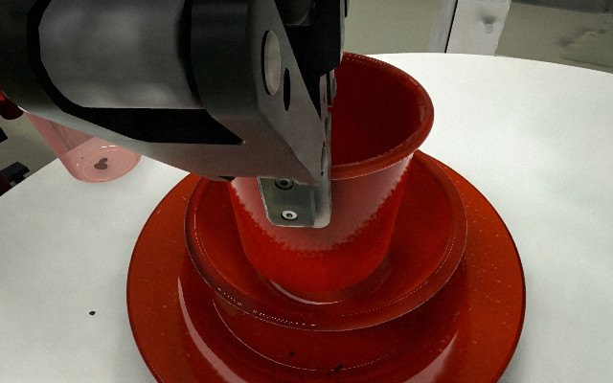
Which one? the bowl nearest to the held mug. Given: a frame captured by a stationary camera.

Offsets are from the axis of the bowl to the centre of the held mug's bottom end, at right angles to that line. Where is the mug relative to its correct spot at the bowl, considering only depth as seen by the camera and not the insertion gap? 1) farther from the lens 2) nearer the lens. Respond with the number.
2
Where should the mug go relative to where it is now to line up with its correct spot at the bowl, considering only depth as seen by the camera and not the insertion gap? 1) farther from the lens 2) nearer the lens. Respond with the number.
1
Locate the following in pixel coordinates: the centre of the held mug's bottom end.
(314, 230)
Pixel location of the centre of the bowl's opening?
(322, 199)
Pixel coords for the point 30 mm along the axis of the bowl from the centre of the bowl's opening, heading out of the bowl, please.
(322, 160)
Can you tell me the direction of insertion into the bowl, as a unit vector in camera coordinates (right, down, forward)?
[0.03, 0.72, 0.69]
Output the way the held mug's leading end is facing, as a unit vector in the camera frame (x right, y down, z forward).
[0.01, 0.72, 0.69]
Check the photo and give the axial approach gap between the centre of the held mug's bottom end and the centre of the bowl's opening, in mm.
4.1
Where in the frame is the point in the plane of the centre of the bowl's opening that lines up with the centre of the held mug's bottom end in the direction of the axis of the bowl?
(315, 235)
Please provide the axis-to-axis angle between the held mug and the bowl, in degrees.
1.0
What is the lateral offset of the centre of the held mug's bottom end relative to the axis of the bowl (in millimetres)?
29.0
